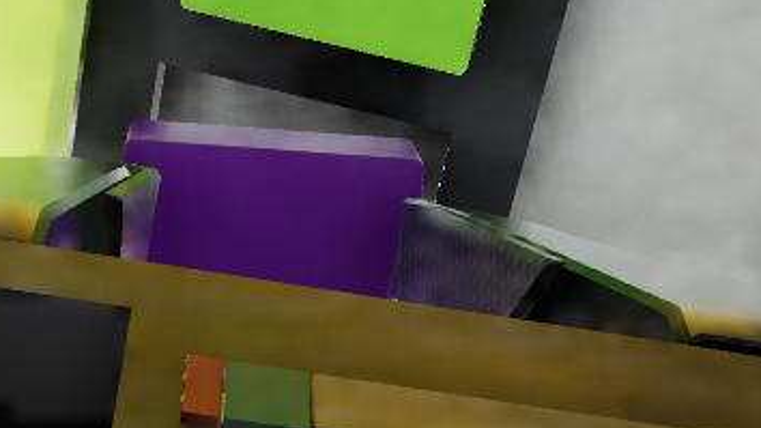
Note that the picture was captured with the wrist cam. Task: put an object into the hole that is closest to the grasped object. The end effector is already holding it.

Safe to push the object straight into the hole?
No. Tilt the object's rear end 6° left and 18° to the far side, pivoting on its leading end. Turn it 7° clockwise, as seen from its rear end. Then slide it straight in.
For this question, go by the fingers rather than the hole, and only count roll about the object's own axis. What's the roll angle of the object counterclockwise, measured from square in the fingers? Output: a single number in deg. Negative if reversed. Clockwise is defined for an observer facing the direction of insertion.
5
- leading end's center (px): [261, 264]
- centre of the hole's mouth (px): [278, 225]
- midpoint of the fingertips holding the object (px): [267, 266]
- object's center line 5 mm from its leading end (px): [262, 278]
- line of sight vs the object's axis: 15°
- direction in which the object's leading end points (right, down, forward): [-0.03, -0.23, 0.97]
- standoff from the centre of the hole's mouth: 8.8 mm
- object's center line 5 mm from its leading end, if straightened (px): [252, 290]
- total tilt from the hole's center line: 19°
